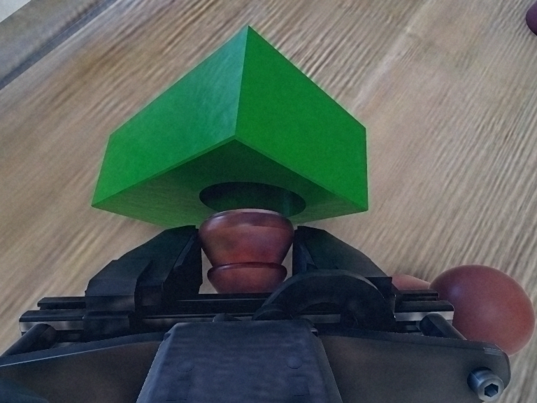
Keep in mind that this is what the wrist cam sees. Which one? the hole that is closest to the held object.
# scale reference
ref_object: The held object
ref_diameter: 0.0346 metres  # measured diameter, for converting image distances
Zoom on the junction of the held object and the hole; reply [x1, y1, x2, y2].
[120, 80, 310, 270]
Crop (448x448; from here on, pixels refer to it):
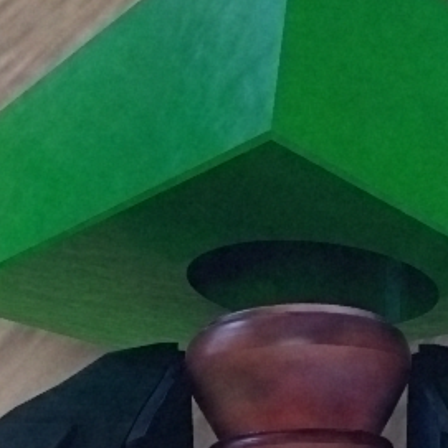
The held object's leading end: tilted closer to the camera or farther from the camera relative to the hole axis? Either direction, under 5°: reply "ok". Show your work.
Leading end at [298, 332]
10 mm back along its center line: [299, 395]
If it were straight, that would be at [291, 395]
The difference has a component of 0.1 px farther from the camera
At about 1.38 px/mm, that's 0.1 / 1.38 = 0.1 mm
Its rear end leans asin(0.1 / 10) = 1° that way, so its leading end points closer to the camera
Answer: ok
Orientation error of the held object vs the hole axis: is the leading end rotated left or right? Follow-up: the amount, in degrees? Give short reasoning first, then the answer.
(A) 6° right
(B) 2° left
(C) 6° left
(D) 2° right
Leading end at [298, 332]
10 mm back along its center line: [299, 395]
If it were straight, that would be at [291, 395]
The difference has a component of 7.6 px right
At about 6.63 px/mm, that's 7.6 / 6.63 = 1.1 mm
Its rear end leans asin(1.1 / 10) = 6° that way, so its leading end points left
Answer: C
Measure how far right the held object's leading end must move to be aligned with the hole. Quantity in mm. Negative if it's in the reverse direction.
+1.7
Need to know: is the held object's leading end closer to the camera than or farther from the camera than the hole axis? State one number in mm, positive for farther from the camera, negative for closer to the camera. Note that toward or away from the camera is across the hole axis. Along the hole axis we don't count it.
+7.5
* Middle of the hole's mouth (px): [313, 290]
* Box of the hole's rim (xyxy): [186, 240, 439, 328]
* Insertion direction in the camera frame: [0.07, -0.94, 0.34]
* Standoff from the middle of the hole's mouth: 4.4 mm
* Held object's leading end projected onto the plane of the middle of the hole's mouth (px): [300, 305]
